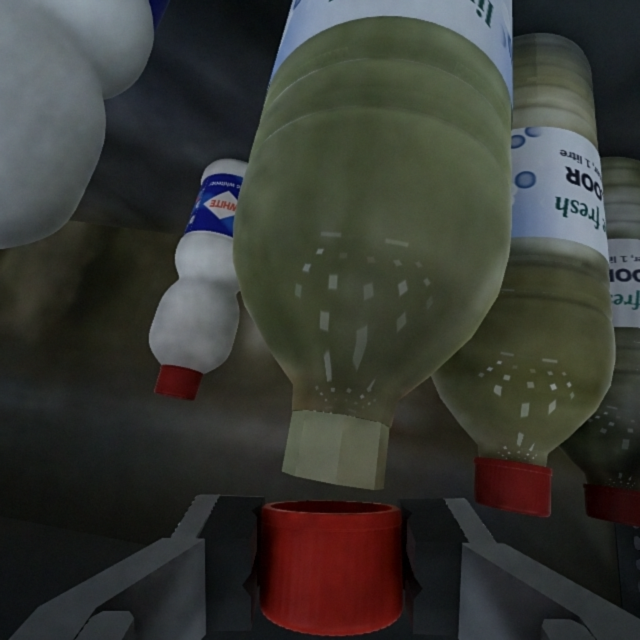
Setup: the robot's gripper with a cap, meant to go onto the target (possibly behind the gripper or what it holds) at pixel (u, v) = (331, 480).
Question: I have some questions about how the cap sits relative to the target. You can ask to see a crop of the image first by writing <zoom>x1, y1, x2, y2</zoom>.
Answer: <zoom>200, 430, 410, 640</zoom>
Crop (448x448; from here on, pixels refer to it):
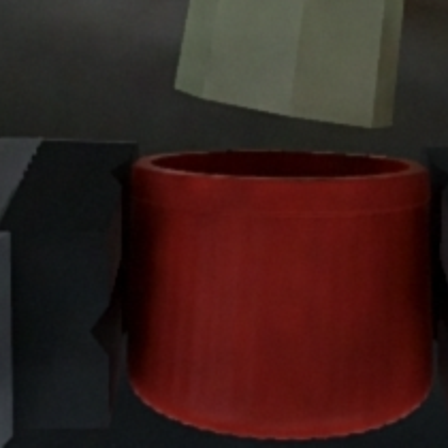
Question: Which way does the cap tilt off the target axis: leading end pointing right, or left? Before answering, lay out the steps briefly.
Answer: Leading end at [279, 162]
10 mm back along its center line: [279, 273]
If it were straight, that would be at [264, 271]
The difference has a component of 15.3 px right
At about 10.1 px/mm, that's 15.3 / 10.1 = 1.5 mm
Its tail end leans asin(1.5 / 10) = 9° that way, so its leading end points left
Final answer: Left
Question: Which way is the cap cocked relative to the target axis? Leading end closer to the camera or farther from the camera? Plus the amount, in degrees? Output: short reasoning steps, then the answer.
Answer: Leading end at [279, 162]
10 mm back along its center line: [279, 273]
If it were straight, that would be at [264, 271]
The difference has a component of 0.5 px closer to the camera
At about 2.49 px/mm, that's 0.5 / 2.49 = 0.2 mm
Its tail end leans asin(0.2 / 10) = 1° that way, so its leading end points farther from the camera
Final answer: Farther, 1 deg
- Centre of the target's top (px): [280, 107]
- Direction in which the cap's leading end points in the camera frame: [0.01, -0.93, 0.36]
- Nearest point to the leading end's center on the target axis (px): [274, 152]
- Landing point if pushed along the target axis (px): [286, 113]
